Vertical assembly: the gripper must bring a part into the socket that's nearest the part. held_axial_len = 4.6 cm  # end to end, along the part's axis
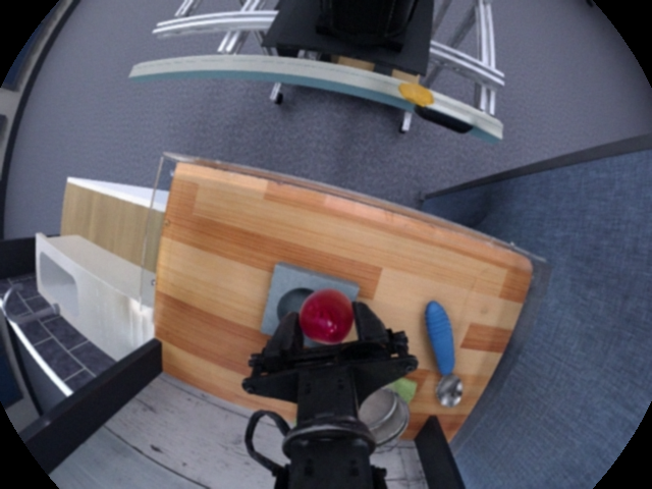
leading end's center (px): (327, 313)
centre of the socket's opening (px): (302, 312)
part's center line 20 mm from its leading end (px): (326, 320)
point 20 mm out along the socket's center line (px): (298, 321)
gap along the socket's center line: 6 mm
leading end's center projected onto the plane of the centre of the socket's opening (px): (327, 311)
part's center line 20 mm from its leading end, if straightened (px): (326, 323)

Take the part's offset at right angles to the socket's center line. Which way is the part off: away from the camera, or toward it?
toward

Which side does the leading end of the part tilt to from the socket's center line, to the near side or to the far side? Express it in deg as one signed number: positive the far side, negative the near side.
6
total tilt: 6 degrees
